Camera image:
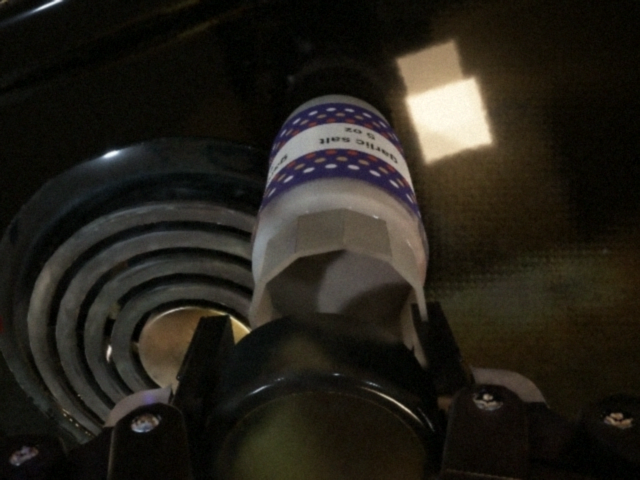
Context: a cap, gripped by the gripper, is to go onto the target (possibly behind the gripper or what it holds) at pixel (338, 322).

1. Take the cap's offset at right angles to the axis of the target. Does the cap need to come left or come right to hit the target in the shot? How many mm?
Right, 3.7 mm

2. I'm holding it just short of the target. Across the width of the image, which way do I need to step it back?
To the right.

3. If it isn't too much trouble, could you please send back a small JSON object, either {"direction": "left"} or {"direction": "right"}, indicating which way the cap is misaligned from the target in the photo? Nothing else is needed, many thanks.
{"direction": "left"}

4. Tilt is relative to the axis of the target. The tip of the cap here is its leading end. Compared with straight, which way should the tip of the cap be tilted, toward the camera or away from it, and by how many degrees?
Toward the camera, 3.8°

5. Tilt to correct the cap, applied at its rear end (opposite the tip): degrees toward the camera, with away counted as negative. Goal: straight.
-3.8°

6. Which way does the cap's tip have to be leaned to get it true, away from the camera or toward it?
Toward

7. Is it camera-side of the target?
No.

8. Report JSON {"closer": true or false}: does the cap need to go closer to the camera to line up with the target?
{"closer": true}

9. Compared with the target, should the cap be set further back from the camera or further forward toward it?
Further forward
